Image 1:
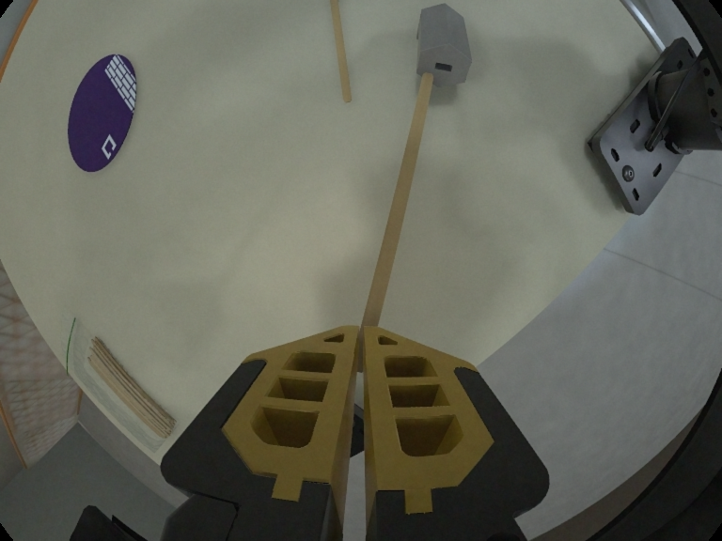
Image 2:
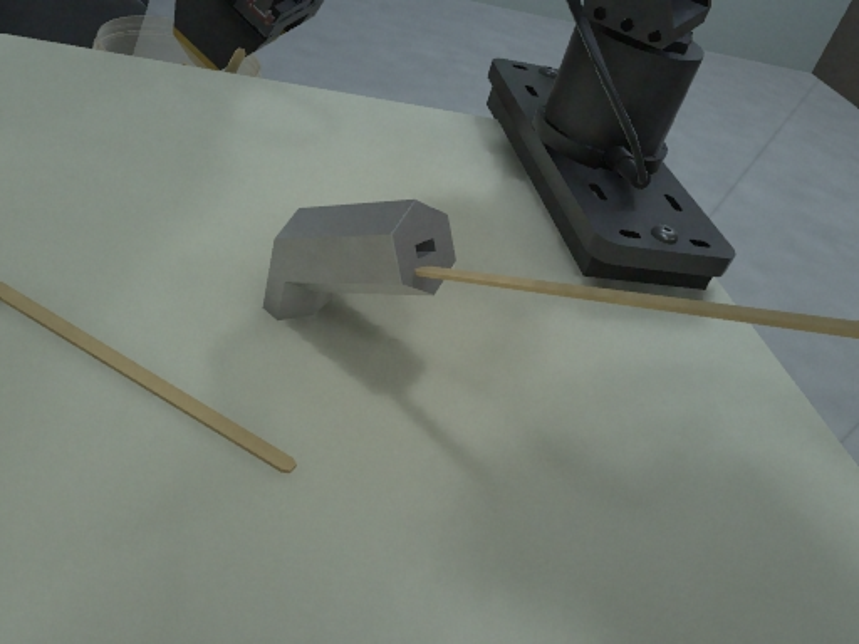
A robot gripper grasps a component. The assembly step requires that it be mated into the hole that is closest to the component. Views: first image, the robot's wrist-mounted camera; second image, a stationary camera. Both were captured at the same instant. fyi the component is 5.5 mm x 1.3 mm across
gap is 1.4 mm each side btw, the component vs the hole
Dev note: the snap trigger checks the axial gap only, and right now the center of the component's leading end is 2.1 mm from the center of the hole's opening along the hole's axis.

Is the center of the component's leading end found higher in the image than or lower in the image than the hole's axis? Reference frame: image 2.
lower
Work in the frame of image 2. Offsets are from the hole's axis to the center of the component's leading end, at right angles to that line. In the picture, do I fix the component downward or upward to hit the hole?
Fix it upward in the picture.
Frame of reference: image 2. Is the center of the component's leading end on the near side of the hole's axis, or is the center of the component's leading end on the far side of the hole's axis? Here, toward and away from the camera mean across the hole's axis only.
near side
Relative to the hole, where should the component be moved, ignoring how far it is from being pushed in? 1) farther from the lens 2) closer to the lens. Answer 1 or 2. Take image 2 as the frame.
1
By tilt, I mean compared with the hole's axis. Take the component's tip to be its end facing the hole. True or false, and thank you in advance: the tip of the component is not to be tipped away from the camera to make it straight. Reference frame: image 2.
True
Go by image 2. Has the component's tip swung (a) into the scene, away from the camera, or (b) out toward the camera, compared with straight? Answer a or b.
a
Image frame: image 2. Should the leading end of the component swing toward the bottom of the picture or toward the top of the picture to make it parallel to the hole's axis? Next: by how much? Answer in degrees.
5° down
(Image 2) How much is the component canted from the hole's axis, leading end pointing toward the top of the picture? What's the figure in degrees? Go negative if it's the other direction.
5
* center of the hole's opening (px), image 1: (443, 67)
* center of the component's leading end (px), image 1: (428, 74)
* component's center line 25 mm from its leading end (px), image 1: (421, 106)
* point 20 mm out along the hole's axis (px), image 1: (444, 90)
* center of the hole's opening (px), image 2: (425, 248)
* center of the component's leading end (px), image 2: (418, 270)
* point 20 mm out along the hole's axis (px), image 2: (478, 247)
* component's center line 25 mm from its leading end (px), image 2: (481, 278)
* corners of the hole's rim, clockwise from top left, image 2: (415, 245), (433, 237), (435, 251), (417, 258)
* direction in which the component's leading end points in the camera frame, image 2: [-0.68, -0.14, 0.72]
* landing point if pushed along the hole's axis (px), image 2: (413, 270)
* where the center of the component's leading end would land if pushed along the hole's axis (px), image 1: (428, 71)
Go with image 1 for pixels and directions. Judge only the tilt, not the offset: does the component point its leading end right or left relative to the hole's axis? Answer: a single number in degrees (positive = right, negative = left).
7
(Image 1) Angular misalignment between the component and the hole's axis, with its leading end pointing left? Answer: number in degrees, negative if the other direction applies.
-7
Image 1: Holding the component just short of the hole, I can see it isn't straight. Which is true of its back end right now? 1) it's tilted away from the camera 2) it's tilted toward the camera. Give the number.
1
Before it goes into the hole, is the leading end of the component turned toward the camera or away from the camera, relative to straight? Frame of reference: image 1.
toward
